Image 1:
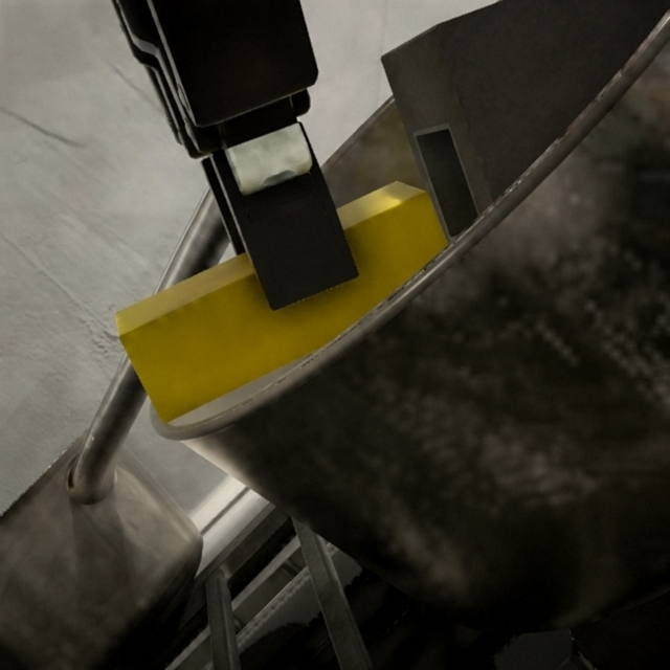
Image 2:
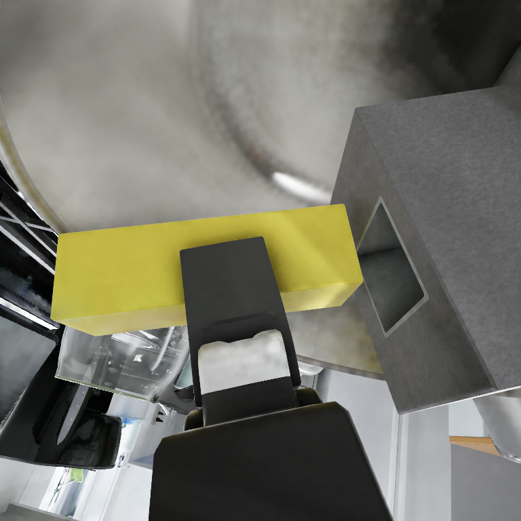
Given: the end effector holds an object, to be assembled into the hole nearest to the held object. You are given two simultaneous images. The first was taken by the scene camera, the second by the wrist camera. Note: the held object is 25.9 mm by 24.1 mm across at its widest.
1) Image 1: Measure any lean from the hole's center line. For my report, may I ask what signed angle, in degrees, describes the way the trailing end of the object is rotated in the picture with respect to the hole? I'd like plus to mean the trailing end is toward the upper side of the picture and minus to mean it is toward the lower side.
-4°

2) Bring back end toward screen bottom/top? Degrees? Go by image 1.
Toward screen top, 4°

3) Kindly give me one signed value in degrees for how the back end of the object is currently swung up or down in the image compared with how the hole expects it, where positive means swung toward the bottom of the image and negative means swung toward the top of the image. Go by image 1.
+4°

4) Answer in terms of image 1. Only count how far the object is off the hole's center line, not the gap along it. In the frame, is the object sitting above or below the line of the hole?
Below

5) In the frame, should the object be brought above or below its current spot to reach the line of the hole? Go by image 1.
Above

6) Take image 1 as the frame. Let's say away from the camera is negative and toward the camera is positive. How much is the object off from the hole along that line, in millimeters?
+1 mm
